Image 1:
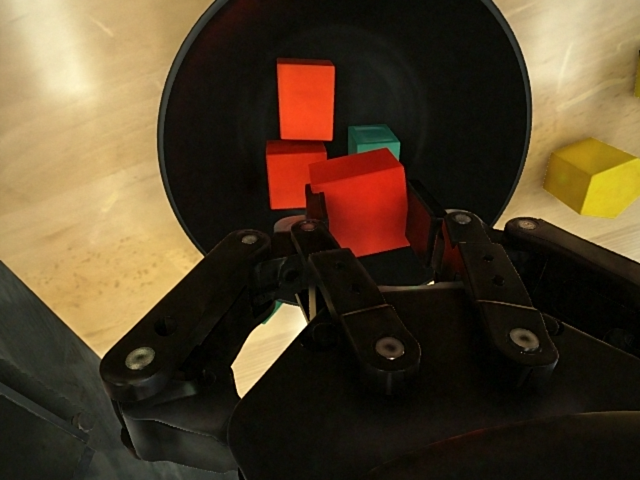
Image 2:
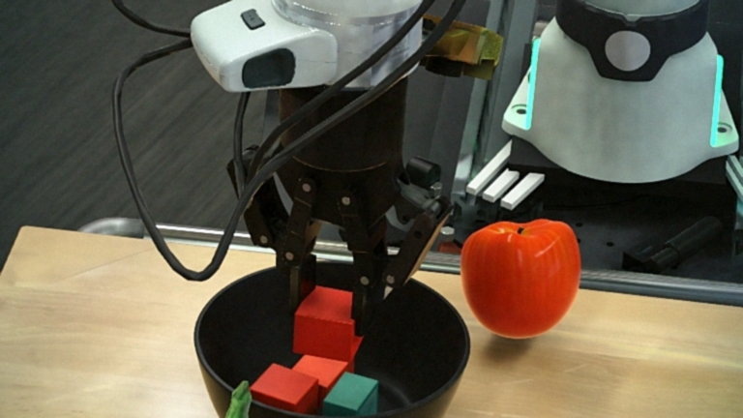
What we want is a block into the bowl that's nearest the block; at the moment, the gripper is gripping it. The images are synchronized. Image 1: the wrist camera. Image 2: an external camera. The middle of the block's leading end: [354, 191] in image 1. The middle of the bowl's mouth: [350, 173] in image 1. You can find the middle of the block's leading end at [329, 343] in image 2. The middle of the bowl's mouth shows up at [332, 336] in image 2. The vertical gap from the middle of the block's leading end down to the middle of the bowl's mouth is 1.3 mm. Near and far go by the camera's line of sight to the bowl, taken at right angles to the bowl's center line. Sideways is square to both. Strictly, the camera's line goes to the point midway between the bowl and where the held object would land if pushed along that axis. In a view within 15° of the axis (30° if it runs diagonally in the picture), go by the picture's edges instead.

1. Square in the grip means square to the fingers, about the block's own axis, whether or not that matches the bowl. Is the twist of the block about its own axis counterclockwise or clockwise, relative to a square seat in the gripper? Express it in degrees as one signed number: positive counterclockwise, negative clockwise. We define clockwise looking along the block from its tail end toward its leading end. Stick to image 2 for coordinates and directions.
+12

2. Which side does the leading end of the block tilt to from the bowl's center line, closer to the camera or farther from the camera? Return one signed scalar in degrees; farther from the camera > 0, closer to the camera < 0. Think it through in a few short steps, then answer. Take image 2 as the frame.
If it were straight, the block would be seen about 55° from end-on
It's seen about 58° from end-on
Its tail end leans 58 - 55 = 3° farther from the camera, so its leading end points closer to the camera
Final answer: -3

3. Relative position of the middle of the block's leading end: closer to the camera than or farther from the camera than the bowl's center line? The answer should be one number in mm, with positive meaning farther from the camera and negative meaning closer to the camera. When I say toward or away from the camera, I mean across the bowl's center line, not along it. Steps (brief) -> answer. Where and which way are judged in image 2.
Image 2: leading end at [329, 343], bowl at [332, 336]
Image 1: leading end at [354, 191], bowl at [350, 173]
Let g be the gap along the axis, d the offset away from image 2's camera, and s the offset to the right in image 2
s ≈ -1.7 mm
In image 2 it looks -3.9 mm out along the axis: 0.82 g + 0.57 d = -3.9
In image 1 it looks 8.6 mm out along the axis: 0.42 g - 0.91 d - 0.04 s = 8.6
Solving: g = 1.3 mm, d = -8.8 mm
Final answer: -8.8

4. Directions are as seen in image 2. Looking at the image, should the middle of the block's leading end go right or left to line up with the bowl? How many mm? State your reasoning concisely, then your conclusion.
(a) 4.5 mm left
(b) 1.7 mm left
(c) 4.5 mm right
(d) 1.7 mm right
Leading end at [329, 343], bowl at [332, 336]
Gap along the axis ≈ 1.3 mm
Pushed straight in, it lands at [329, 344]
Its miss has a component of 2.8 px left
Scale that way ≈ 1.63 px/mm
Offset = 2.8 / 1.63 = 1.7 mm
Final answer: d

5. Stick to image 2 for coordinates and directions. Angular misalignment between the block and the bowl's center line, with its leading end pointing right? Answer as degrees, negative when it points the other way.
0
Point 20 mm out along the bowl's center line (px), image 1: [357, 192]
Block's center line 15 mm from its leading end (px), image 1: [359, 204]
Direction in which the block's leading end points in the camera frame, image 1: [-0.07, -0.49, 0.87]
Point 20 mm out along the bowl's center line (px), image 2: [333, 310]
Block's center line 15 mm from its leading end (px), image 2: [330, 322]
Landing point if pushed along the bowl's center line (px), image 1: [353, 190]
